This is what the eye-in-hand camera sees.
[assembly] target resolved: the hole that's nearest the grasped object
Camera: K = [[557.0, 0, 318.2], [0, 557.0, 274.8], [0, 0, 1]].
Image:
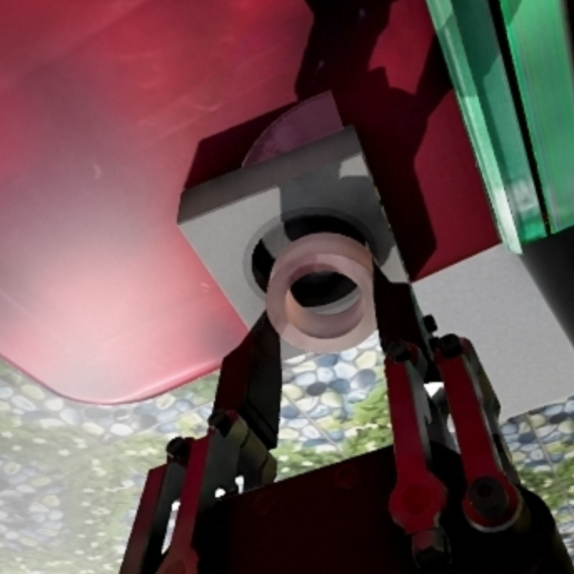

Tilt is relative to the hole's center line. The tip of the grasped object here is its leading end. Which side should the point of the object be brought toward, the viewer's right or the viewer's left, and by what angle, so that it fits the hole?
The viewer's left, 6°
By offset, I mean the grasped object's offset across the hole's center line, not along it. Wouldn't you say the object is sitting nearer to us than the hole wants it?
No
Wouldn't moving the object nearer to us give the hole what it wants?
Yes
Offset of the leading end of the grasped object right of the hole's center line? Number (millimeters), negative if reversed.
4.4
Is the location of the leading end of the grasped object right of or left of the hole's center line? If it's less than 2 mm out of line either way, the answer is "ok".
Right
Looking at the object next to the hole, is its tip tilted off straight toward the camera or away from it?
Its tip is tilted off away from the camera.
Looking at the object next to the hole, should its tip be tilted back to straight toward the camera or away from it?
Its tip should be tilted back toward the camera.
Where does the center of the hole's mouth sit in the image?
(311, 264)
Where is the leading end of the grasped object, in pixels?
(325, 282)
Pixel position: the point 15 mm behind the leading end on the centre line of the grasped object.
(324, 303)
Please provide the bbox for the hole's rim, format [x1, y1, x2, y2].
[251, 214, 369, 307]
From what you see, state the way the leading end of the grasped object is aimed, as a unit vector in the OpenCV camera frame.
[0.03, -0.48, 0.88]
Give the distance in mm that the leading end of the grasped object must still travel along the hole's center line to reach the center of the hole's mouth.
6.8 mm
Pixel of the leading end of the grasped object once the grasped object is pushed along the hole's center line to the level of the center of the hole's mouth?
(324, 271)
